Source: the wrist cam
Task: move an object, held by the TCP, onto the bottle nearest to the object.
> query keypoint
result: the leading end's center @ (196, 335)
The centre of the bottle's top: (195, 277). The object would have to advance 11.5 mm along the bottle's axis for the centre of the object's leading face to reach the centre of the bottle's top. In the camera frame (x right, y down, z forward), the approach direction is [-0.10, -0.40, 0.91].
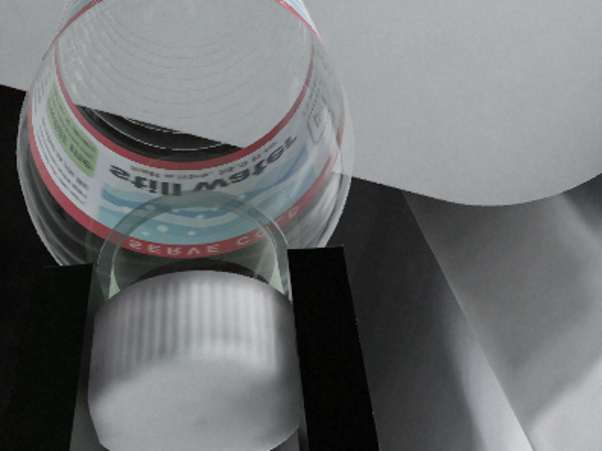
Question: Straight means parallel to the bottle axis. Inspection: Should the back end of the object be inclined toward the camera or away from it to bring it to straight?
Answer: The back end should be inclined 15° toward the camera.
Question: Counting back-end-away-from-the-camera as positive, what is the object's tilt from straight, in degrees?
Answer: 15 degrees
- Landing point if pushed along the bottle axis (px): (193, 276)
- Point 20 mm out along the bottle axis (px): (200, 388)
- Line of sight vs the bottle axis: 40°
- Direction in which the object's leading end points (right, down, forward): [-0.07, -0.62, 0.78]
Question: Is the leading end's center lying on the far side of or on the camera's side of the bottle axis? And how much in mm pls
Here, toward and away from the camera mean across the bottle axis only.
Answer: 0 mm
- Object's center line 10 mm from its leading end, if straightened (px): (199, 397)
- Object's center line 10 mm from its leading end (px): (197, 411)
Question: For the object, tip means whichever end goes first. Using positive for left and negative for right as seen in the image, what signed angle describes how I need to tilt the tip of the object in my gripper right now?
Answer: 2°
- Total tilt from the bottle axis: 15°
